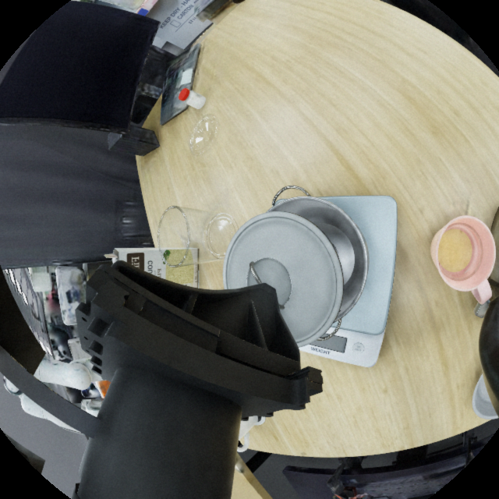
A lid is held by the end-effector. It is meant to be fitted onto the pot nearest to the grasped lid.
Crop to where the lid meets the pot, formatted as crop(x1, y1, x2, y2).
crop(160, 150, 400, 390)
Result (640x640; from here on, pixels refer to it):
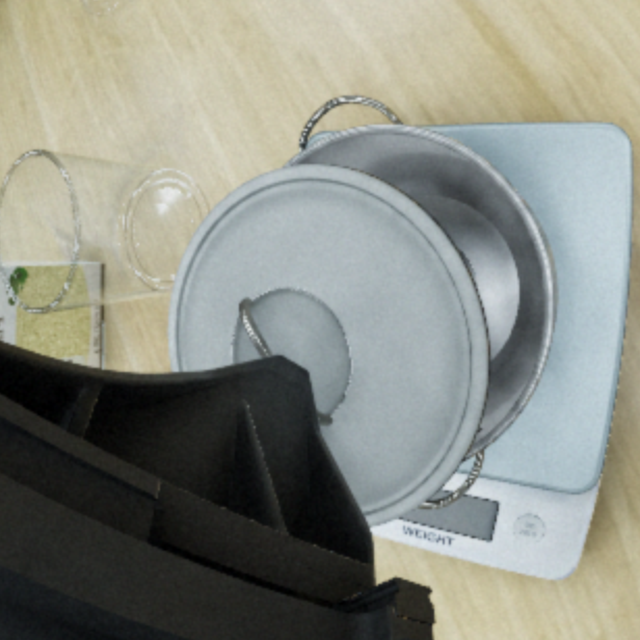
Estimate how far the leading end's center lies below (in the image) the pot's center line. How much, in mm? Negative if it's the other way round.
9.0
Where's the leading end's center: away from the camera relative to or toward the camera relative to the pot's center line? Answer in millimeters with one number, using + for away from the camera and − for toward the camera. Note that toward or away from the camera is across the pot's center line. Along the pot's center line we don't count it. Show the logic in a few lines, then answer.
Leading end at (307, 353), pot at (371, 305)
Gap along the axis ≈ 16.4 mm
Pushed straight on, it lands at (331, 345)
Its miss has a component of 49.9 px away from the camera
Scale that way ≈ 2.59 px/mm
Offset = 49.9 / 2.59 = 19.3 mm
=> 19.3
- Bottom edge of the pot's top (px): (419, 477)
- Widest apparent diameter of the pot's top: 357 px
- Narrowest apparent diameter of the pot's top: 323 px
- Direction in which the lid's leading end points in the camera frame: [0.63, -0.04, 0.78]
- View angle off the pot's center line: 25°
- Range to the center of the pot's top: 18.9 cm
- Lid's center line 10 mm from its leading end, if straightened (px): (290, 359)
